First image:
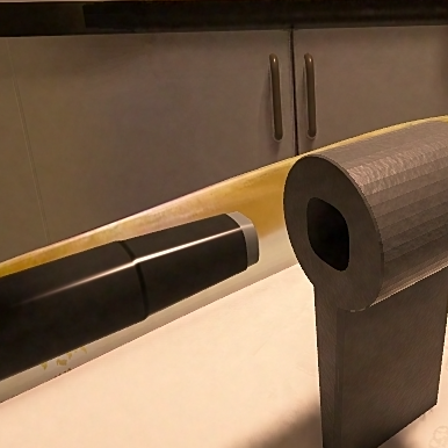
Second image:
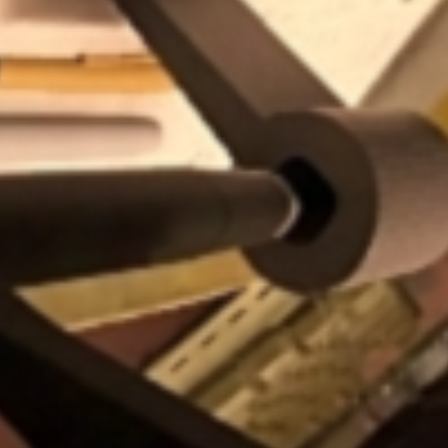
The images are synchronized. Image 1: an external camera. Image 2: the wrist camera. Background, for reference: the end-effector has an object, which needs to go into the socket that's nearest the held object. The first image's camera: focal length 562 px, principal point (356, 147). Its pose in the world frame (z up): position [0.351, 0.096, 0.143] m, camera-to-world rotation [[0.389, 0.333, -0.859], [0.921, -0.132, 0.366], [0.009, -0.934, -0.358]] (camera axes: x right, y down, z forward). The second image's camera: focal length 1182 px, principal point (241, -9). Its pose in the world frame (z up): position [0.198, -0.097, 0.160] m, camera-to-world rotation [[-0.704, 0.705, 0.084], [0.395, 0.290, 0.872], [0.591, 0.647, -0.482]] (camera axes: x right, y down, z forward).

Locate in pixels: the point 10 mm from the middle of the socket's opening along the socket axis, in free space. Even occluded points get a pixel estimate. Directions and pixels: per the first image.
(291, 247)
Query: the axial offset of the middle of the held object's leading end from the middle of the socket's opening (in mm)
18.2 mm
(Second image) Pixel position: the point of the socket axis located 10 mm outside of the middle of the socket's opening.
(271, 204)
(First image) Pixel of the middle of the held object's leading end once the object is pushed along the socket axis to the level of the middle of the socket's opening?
(315, 212)
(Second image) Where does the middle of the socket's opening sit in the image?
(298, 201)
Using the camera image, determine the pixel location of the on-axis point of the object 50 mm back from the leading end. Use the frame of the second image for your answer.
(95, 222)
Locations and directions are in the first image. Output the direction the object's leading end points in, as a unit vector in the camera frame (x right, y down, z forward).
[0.77, -0.24, 0.59]
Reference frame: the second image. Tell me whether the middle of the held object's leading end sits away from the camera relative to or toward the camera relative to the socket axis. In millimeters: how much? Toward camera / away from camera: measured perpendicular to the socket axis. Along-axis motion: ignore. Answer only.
toward, 6.1 mm
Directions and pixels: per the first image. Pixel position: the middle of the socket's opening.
(327, 233)
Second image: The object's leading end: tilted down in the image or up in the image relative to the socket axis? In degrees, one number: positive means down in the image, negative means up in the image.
1.2
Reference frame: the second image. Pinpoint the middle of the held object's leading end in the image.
(273, 205)
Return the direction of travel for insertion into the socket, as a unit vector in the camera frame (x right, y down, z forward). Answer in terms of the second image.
[0.58, 0.07, 0.81]
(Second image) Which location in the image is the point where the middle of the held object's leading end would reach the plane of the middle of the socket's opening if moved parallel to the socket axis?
(322, 198)
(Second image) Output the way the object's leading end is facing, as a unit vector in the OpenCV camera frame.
[0.59, 0.09, 0.80]
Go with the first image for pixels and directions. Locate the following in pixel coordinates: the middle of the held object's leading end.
(248, 236)
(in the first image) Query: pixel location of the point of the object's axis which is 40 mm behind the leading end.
(49, 309)
